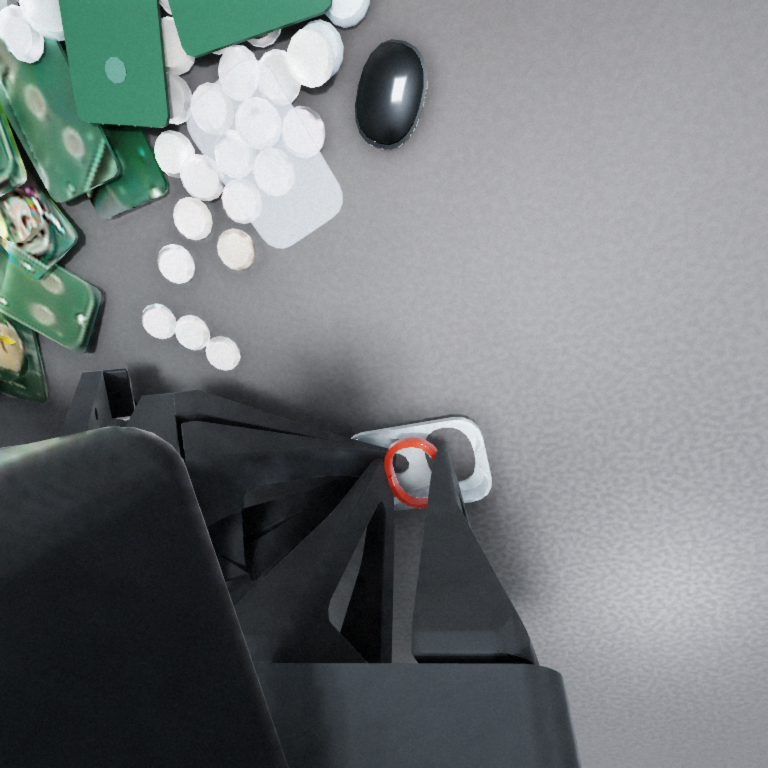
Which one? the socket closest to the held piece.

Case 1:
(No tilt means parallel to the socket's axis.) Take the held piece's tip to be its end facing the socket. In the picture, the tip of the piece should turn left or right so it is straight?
left

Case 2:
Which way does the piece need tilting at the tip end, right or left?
Left

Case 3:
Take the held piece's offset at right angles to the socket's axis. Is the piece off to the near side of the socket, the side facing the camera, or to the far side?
near
